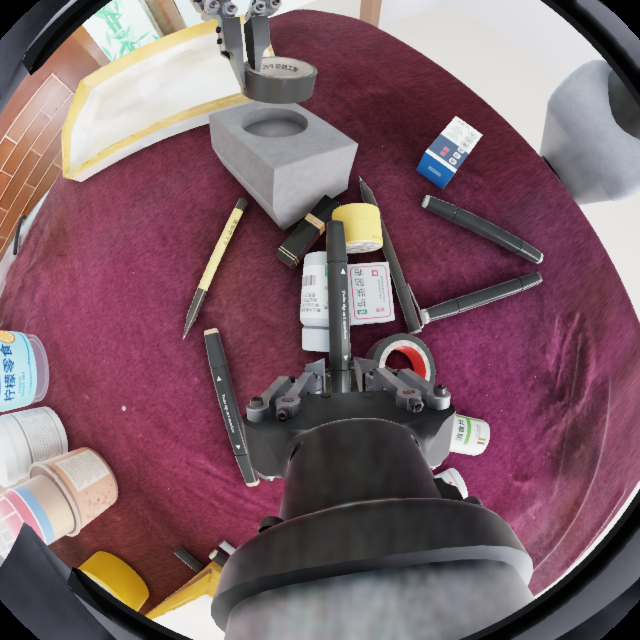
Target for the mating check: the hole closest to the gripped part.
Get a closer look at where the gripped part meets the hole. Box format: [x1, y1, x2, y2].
[200, 10, 340, 150]
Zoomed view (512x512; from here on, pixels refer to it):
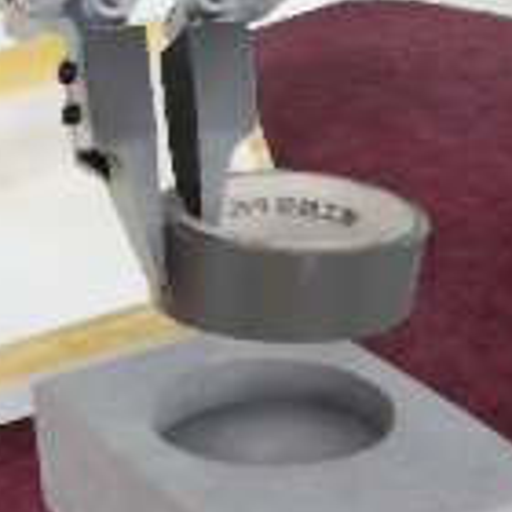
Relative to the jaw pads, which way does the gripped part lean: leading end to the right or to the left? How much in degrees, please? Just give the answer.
0°
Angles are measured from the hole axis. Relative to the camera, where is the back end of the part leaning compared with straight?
Toward the camera
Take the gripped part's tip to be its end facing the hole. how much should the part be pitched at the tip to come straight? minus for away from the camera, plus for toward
+2°
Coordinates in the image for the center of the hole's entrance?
(271, 407)
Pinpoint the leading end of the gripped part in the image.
(279, 291)
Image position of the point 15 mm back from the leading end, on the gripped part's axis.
(287, 232)
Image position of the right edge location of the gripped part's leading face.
(410, 303)
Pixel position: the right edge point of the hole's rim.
(396, 412)
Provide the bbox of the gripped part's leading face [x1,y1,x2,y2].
[147, 247, 410, 345]
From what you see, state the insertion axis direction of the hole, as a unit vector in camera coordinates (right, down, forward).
[-0.15, 0.40, 0.90]
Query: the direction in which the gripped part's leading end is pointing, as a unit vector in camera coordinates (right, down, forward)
[-0.19, 0.37, 0.91]
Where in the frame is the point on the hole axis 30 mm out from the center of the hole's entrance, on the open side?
(279, 294)
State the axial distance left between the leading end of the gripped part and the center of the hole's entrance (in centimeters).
3.06
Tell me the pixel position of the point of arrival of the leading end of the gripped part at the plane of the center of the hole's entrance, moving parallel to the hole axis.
(271, 405)
